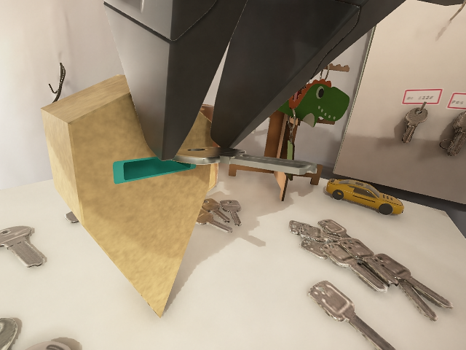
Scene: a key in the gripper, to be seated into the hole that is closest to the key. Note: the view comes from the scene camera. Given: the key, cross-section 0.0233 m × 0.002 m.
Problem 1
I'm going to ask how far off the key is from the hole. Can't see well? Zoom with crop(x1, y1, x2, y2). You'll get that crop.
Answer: crop(50, 30, 340, 320)
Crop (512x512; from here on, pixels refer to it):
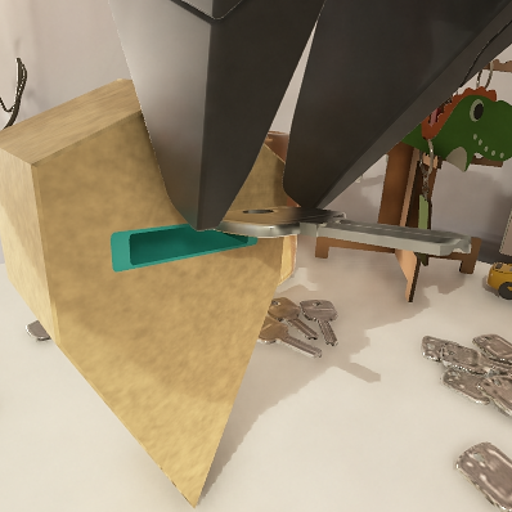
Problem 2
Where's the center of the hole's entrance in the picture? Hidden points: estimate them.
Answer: (196, 239)
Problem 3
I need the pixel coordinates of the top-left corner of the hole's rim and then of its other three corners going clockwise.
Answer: (128, 234), (249, 218), (247, 243), (130, 265)
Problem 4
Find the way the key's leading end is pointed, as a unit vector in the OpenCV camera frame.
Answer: [-0.76, -0.16, 0.64]
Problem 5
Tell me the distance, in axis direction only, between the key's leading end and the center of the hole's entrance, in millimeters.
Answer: 7.0
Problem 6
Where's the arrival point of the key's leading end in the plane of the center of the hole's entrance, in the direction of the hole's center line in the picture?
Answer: (221, 206)
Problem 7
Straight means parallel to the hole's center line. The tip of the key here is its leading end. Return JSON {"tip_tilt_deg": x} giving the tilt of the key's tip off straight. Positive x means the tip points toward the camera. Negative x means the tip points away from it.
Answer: {"tip_tilt_deg": -4.8}
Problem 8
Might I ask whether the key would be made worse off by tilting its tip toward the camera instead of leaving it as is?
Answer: No
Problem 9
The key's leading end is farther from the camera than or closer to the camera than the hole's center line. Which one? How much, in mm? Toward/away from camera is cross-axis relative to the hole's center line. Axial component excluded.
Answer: 2.3 mm farther
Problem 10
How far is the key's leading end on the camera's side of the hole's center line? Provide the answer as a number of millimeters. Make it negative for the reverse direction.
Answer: -2.3
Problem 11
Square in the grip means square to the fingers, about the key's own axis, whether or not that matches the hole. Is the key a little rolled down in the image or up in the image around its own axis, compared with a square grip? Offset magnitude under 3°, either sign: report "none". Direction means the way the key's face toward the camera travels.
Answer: none
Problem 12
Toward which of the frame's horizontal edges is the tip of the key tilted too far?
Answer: Toward the bottom edge
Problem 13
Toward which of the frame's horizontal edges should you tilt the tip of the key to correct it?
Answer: Toward the top edge
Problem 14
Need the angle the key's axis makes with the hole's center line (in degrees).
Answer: 8.8
